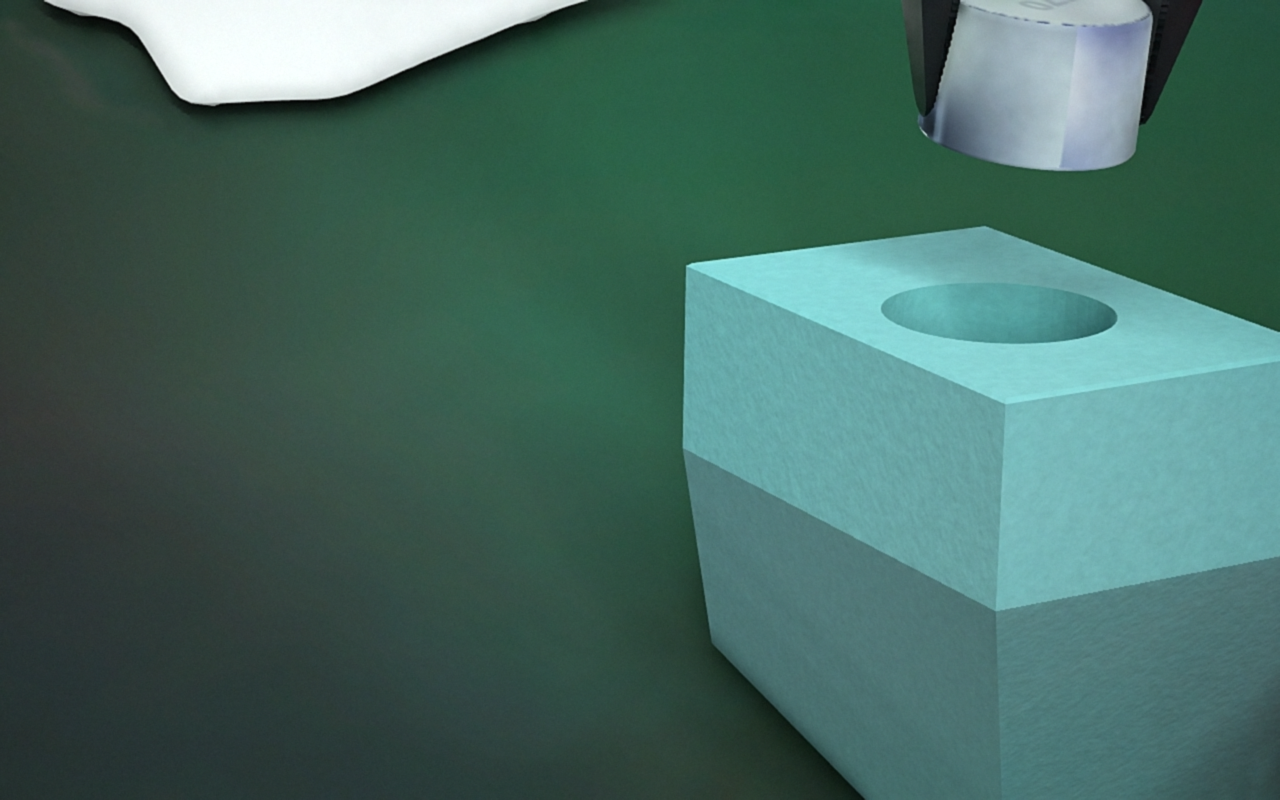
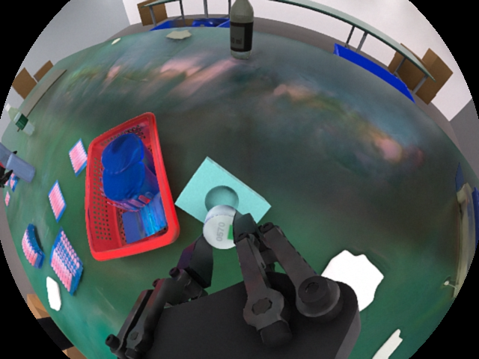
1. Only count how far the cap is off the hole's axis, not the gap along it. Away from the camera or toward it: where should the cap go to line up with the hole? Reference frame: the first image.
Toward it
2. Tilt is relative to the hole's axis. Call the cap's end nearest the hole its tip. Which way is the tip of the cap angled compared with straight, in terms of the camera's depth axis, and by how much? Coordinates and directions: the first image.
Away from the camera, 4°
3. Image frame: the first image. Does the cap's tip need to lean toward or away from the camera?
It needs to lean toward the camera.
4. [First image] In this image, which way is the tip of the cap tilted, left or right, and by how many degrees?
Left, 5 degrees
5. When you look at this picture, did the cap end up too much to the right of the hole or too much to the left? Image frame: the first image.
right
